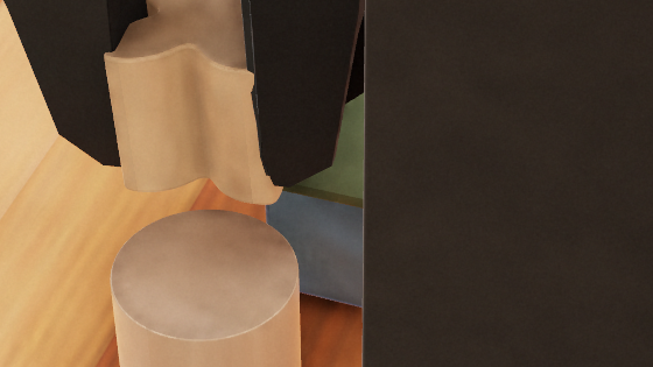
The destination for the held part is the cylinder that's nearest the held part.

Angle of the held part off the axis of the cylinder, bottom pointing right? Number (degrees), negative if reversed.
3
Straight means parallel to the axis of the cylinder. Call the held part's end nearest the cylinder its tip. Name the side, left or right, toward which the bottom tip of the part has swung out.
right
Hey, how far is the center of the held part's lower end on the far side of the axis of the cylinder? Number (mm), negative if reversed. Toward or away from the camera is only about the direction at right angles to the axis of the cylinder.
16
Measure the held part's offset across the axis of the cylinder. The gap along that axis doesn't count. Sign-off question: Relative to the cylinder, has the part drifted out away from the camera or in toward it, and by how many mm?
Out away from the camera, 16 mm
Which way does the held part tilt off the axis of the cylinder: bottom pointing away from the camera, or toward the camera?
toward
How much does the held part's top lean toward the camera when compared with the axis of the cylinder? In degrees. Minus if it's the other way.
-3
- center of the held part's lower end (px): [220, 150]
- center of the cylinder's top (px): [204, 271]
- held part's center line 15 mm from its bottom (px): [211, 71]
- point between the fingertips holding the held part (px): [216, 135]
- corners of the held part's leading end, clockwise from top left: [169, 95], [317, 110], [276, 209], [120, 191]
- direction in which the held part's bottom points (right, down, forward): [0.11, 0.75, 0.65]
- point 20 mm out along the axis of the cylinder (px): [197, 172]
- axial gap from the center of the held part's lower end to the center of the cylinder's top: 10 mm
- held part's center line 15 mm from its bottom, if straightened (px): [216, 74]
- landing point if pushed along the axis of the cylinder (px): [223, 199]
